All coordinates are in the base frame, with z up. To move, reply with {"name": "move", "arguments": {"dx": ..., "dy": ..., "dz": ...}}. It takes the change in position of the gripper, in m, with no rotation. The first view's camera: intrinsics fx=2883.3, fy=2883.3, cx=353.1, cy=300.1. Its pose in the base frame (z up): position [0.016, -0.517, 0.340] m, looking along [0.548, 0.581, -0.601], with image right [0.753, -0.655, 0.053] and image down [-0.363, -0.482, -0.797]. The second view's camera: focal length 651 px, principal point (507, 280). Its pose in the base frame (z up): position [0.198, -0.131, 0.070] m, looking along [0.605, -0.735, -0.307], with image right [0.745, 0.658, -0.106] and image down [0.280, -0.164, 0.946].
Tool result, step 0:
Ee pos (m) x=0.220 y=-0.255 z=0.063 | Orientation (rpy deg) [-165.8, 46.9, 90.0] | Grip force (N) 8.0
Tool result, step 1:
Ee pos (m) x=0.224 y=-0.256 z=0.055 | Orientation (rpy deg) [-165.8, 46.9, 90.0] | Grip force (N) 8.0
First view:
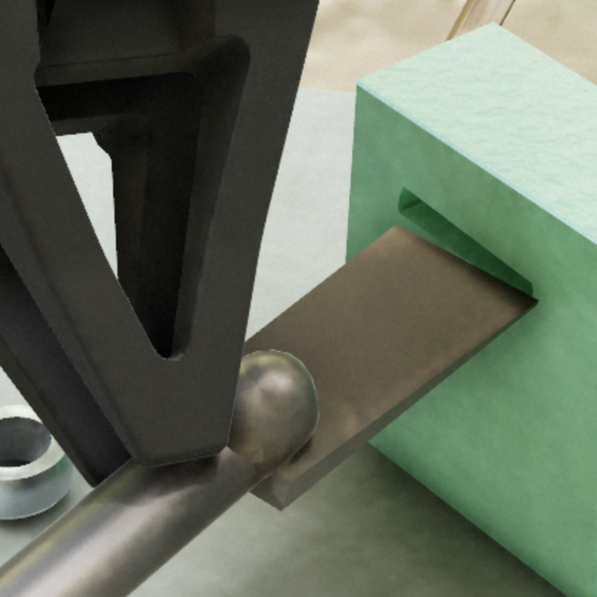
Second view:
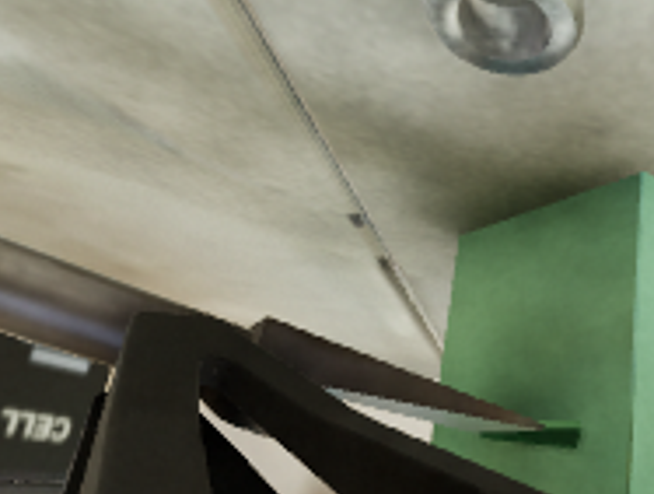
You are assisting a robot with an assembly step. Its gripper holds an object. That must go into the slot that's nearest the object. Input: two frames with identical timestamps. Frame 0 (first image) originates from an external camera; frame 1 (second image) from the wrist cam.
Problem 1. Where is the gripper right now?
x=0.224 y=-0.256 z=0.055
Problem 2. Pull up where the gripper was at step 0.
x=0.220 y=-0.255 z=0.063
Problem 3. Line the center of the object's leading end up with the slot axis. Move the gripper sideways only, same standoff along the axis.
{"name": "move", "arguments": {"dx": 0.000, "dy": 0.004, "dz": 0.000}}
